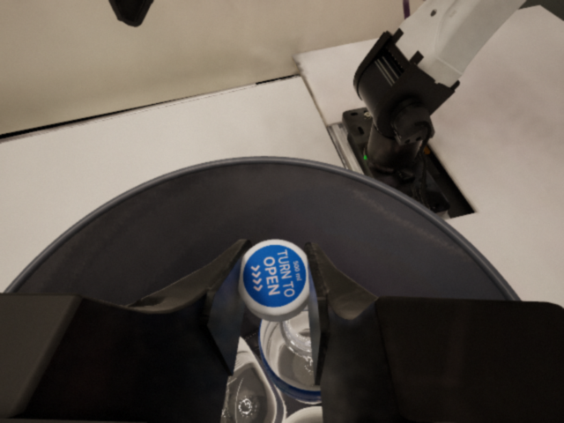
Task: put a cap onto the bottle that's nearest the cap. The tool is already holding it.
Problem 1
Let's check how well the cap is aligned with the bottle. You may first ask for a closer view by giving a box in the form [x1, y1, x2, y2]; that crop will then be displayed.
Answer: [180, 220, 350, 390]
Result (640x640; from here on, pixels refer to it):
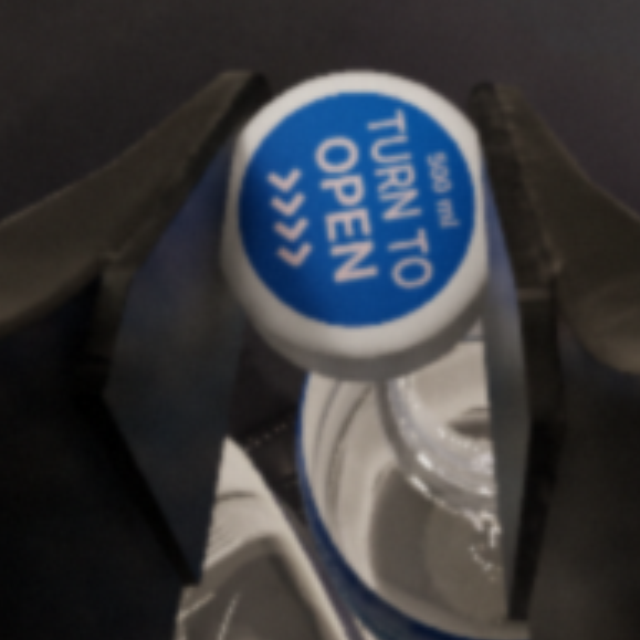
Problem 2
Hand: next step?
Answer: Swing the cap's top 7° further from the camera, pivoting on its leading end. Move the cap 13.4 mm to the right and 10.9 mm nearer to the camera. Then guide it straight on.
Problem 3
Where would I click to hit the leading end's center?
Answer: (364, 240)
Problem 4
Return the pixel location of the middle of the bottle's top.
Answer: (496, 345)
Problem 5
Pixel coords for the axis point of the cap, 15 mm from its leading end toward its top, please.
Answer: (357, 208)
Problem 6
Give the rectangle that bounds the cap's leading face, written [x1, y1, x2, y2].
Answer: [230, 112, 500, 382]
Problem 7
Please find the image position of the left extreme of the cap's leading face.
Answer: (230, 258)
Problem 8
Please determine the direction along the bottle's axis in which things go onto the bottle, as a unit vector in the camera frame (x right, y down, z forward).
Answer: [0.08, 0.53, 0.84]
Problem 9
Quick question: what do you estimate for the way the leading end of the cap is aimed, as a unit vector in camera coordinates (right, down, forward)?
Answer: [0.04, 0.43, 0.90]
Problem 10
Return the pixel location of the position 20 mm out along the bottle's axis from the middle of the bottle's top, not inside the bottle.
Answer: (496, 295)
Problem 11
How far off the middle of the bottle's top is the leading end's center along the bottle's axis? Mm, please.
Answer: Unclear from nearly end-on: about 1 to 17 mm. A look from the side would settle it.
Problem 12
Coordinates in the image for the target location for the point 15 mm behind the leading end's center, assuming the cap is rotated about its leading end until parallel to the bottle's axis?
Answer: (351, 192)
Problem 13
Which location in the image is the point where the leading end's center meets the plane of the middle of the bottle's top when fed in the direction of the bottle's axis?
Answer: (373, 271)
